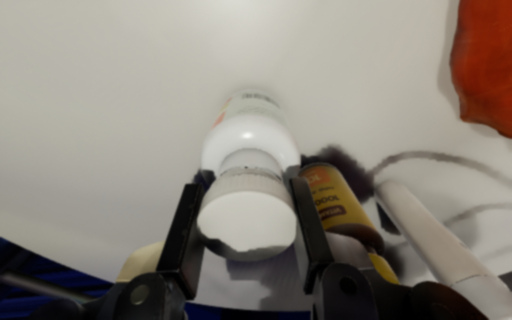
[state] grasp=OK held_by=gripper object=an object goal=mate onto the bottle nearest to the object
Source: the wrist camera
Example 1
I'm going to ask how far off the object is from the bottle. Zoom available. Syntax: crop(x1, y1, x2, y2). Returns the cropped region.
crop(170, 130, 300, 260)
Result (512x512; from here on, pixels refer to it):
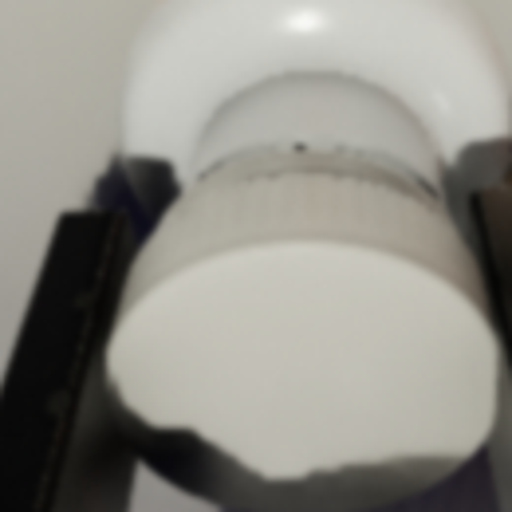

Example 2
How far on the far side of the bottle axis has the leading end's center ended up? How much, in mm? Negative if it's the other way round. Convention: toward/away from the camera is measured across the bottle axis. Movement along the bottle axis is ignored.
3.2

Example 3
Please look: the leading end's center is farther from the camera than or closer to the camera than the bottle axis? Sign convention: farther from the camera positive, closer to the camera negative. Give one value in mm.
3.2

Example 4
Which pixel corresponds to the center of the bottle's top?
[312, 252]

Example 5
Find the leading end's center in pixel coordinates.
[307, 280]

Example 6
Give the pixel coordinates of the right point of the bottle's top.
[451, 257]

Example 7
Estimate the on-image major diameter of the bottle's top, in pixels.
277

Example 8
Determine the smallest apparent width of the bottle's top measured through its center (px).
215

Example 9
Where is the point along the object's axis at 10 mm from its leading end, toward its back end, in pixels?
[306, 347]

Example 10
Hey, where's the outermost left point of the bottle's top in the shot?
[171, 246]

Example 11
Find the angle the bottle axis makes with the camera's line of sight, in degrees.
40

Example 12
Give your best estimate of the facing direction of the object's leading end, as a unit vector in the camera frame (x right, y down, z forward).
[-0.02, -0.52, 0.85]

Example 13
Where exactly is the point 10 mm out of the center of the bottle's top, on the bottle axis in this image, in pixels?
[309, 314]

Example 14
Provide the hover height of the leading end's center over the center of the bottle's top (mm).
1.3

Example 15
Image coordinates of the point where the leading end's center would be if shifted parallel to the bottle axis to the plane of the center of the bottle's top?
[307, 273]

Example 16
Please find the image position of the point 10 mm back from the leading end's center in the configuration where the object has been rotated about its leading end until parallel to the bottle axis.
[304, 345]
